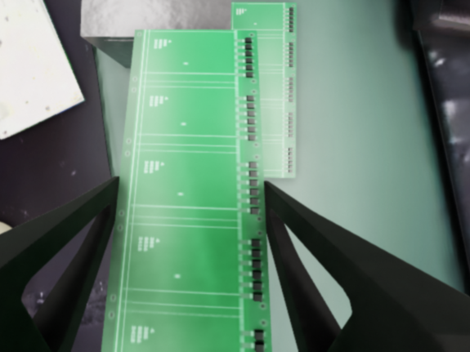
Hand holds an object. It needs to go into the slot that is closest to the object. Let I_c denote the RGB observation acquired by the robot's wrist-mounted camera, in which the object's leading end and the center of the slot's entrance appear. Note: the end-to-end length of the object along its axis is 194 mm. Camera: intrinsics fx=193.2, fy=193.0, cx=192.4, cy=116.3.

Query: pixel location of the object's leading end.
(195, 30)
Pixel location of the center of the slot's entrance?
(155, 40)
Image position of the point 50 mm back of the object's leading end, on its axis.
(193, 103)
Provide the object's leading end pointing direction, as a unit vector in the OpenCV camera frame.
[0.03, -0.98, 0.21]
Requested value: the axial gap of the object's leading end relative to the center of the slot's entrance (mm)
1 mm
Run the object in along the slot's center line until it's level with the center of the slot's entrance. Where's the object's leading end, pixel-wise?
(195, 28)
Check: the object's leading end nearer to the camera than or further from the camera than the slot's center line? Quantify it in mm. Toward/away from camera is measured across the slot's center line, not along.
nearer, 24 mm
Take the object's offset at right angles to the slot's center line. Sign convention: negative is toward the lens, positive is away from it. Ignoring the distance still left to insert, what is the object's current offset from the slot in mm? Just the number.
-24
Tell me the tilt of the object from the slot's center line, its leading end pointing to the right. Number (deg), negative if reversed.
1.6
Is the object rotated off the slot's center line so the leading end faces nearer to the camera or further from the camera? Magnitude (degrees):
further, 10.9°
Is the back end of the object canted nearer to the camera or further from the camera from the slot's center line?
nearer
